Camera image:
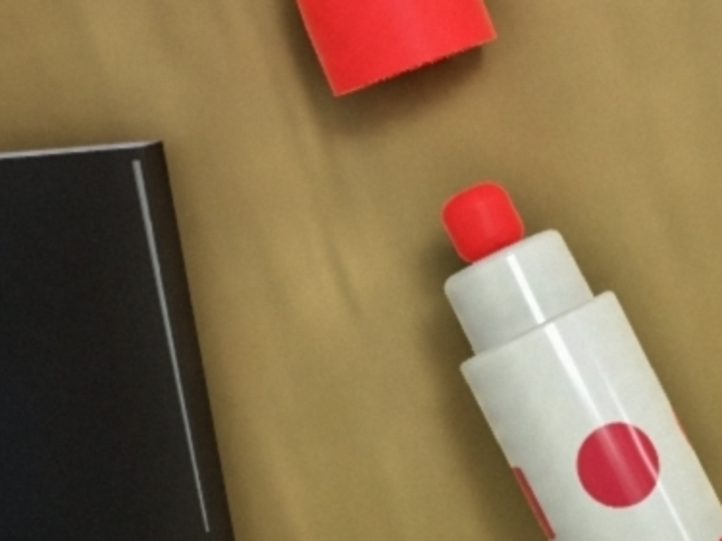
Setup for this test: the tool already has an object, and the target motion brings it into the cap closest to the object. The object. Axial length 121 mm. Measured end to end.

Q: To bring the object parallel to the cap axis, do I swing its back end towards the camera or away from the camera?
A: Away

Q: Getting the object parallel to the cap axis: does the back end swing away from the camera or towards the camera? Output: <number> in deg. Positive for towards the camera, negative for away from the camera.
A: -9

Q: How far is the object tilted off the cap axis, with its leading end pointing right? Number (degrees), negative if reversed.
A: -5

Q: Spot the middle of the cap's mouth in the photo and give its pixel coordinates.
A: (416, 66)

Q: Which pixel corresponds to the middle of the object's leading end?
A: (466, 191)

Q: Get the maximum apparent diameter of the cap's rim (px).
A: 132 px

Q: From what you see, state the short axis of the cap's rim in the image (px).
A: 3 px

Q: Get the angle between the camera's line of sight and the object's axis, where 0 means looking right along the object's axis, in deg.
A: 84°

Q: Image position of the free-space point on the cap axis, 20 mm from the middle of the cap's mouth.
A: (490, 249)

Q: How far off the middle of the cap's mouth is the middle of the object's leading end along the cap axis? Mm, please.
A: 13.0 mm

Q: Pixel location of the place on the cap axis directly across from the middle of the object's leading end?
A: (465, 186)

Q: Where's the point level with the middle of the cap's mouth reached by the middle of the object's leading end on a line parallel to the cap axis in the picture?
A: (415, 65)

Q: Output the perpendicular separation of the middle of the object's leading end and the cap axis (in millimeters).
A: 8.5 mm
